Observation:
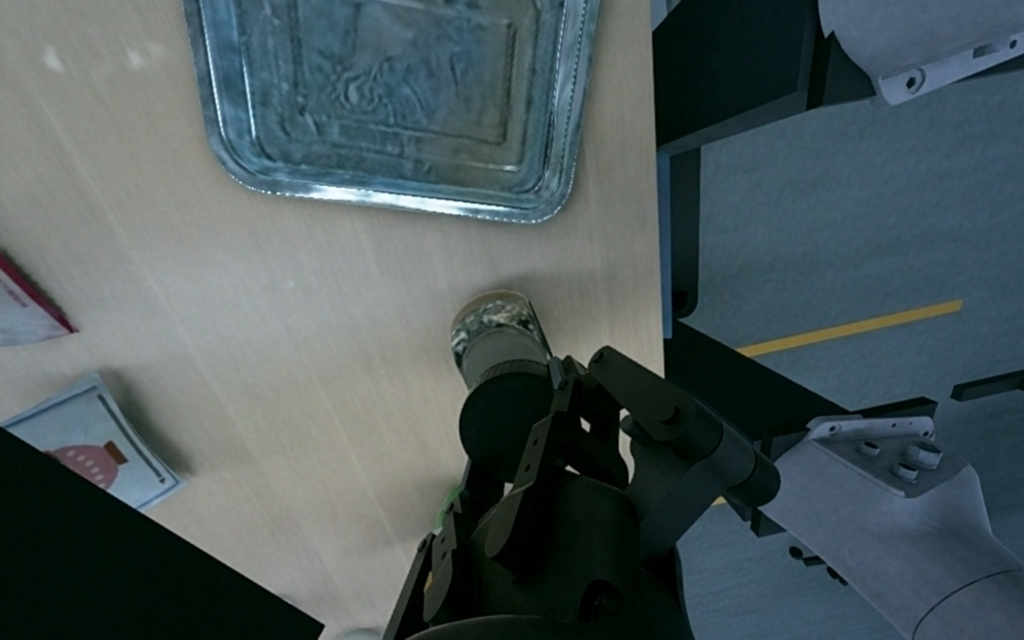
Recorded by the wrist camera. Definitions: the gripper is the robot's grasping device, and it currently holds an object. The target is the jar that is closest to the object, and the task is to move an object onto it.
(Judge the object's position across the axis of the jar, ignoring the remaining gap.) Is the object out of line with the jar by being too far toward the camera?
No

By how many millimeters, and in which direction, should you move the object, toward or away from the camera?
3.0 mm toward the camera

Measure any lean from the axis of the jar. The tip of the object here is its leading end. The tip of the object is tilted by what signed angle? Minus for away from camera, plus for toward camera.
-9°

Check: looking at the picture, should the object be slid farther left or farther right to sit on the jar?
Farther left

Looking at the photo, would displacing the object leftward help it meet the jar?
Yes

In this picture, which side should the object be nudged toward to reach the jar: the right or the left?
It should be nudged toward the left.

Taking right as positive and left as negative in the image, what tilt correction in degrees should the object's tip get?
-8°

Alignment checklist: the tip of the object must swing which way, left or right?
left

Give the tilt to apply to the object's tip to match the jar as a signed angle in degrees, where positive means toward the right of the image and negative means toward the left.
-8°
